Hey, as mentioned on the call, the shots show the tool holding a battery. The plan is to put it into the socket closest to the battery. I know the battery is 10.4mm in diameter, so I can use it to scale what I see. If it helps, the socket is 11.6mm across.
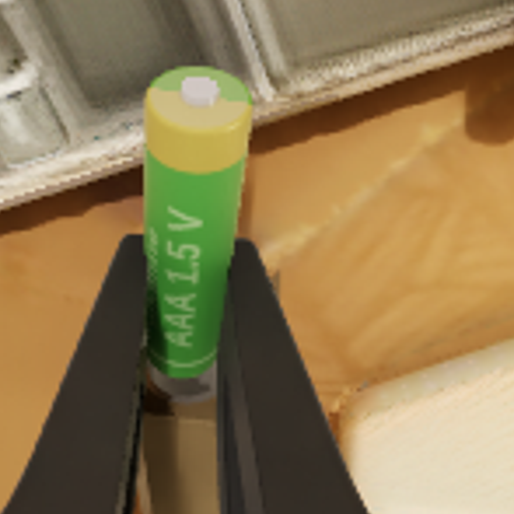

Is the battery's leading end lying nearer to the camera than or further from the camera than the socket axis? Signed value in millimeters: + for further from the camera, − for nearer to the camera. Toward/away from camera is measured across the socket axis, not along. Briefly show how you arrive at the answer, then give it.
Leading end at (181, 345), socket at (187, 362)
Gap along the axis ≈ 7.6 mm
Pushed straight in, it lands at (185, 382)
Its miss has a component of 19.8 px nearer to the camera
Scale that way ≈ 5.66 px/mm
Offset = 19.8 / 5.66 = 3.5 mm
Answer: -3.5
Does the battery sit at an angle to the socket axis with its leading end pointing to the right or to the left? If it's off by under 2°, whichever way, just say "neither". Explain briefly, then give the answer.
Leading end at (181, 345)
30 mm back along its center line: (192, 193)
If it were straight, that would be at (165, 161)
The difference has a component of 23.9 px to the right
At about 8.98 px/mm, that's 23.9 / 8.98 = 2.7 mm
Its back end leans asin(2.7 / 30) = 5° that way, so its leading end points to the left
Answer: Left
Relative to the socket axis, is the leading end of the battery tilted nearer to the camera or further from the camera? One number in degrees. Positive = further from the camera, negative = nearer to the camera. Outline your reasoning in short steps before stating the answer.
Leading end at (181, 345)
30 mm back along its center line: (192, 193)
If it were straight, that would be at (165, 161)
The difference has a component of 29.3 px nearer to the camera
At about 5.06 px/mm, that's 29.3 / 5.06 = 5.8 mm
Its back end leans asin(5.8 / 30) = 11° that way, so its leading end points further from the camera
Answer: 11
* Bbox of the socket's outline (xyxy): [148, 332, 227, 396]
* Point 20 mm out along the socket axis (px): (178, 258)
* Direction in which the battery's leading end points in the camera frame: [-0.04, 0.76, 0.64]
